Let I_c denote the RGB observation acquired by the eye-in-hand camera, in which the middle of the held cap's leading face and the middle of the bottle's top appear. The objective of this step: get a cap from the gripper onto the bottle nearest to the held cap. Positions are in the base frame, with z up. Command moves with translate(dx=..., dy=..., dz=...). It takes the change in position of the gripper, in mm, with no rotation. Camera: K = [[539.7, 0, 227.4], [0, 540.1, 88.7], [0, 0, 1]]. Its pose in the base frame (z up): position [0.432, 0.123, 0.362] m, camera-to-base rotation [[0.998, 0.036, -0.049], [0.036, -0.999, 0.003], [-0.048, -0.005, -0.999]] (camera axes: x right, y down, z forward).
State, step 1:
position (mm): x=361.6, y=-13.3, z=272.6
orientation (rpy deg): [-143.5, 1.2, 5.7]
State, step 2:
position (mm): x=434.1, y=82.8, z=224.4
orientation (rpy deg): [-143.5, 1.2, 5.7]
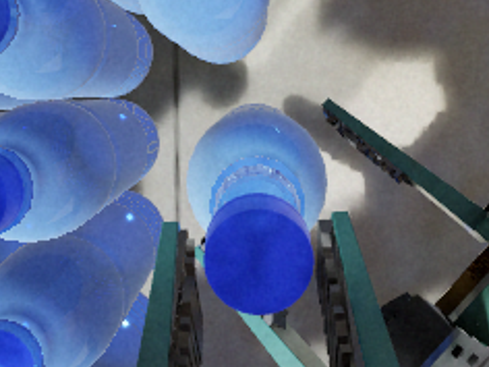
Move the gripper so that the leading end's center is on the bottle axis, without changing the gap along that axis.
translate(dx=-0.2, dy=5.4, dz=0.0)
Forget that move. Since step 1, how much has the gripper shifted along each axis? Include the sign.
x=72.5, y=96.1, z=-48.2
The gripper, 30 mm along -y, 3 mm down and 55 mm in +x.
translate(dx=55.0, dy=-30.0, dz=-3.0)
